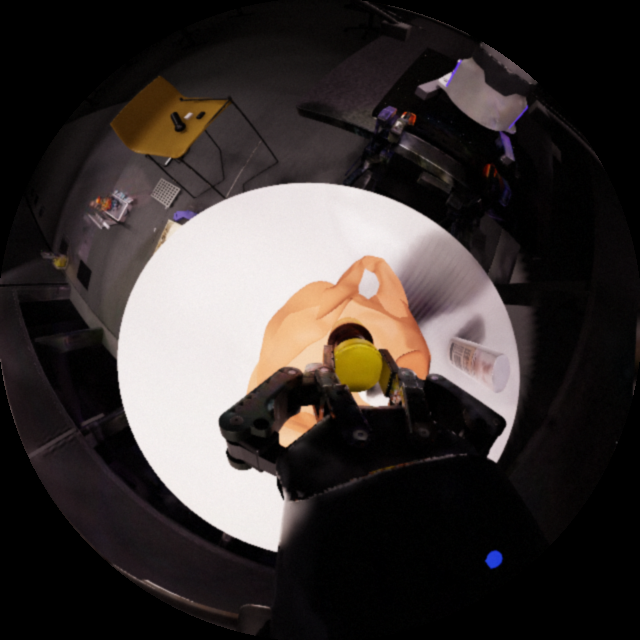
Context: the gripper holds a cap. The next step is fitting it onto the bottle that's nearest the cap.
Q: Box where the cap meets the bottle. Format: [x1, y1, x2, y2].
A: [300, 310, 400, 410]
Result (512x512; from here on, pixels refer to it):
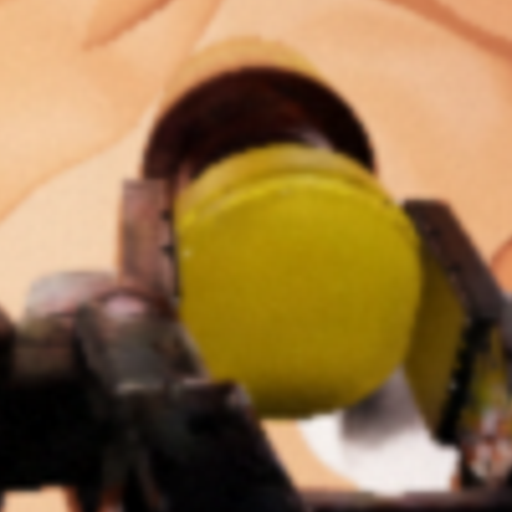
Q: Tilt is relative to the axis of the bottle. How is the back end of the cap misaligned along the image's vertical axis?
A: Tilted down
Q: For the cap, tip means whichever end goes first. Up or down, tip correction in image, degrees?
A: Down 10°
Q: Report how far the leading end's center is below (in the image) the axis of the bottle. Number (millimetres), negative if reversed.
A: 0
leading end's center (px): (281, 268)
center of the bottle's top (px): (265, 215)
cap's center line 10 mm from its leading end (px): (290, 298)
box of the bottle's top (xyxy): [179, 130, 350, 297]
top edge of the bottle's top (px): (267, 129)
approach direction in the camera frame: [0.09, -0.09, 0.99]
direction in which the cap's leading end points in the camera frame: [0.01, -0.26, 0.97]
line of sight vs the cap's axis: 27 degrees
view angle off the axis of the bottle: 14 degrees
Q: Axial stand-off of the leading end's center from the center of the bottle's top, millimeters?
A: Unclear when looking along the axis: probably 27 to 49 mm. A side view would settle it.
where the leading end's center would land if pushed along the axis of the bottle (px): (269, 215)
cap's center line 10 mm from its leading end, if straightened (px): (285, 287)
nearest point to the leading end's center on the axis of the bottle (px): (276, 269)
